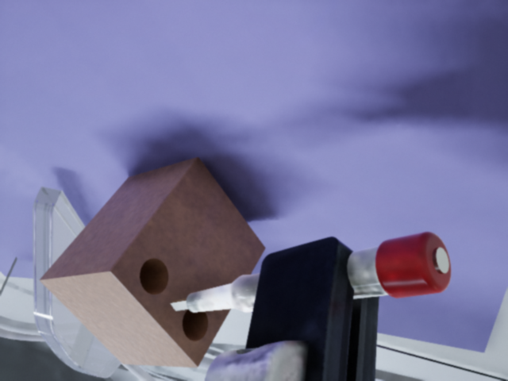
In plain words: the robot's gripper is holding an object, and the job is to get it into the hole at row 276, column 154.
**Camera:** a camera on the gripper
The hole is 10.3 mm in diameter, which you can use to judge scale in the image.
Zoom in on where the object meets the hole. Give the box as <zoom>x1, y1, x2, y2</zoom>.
<zoom>130, 220, 290, 380</zoom>
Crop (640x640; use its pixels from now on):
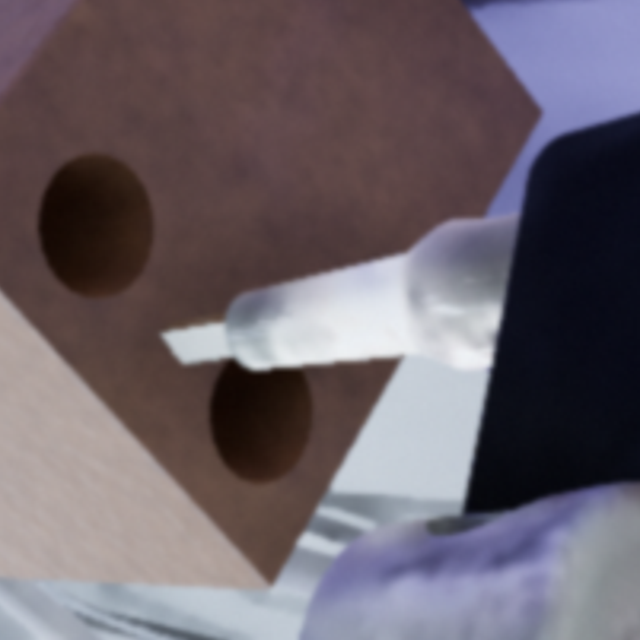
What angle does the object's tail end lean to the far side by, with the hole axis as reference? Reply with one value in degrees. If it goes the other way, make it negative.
-1
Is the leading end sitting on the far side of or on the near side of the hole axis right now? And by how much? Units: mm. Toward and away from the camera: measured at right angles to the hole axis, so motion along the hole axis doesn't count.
Far side, 2.5 mm
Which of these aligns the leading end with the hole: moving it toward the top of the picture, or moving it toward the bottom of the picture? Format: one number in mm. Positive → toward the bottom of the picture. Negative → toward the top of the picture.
-8.7
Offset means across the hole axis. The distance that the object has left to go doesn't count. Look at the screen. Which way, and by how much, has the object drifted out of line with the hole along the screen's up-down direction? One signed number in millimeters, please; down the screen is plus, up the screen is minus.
+8.7 mm
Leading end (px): (175, 343)
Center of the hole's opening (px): (97, 225)
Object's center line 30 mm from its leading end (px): (482, 291)
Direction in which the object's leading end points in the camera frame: [-0.72, 0.23, 0.65]
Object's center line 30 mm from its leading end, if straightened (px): (492, 327)
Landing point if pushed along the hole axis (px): (131, 346)
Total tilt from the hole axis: 4°
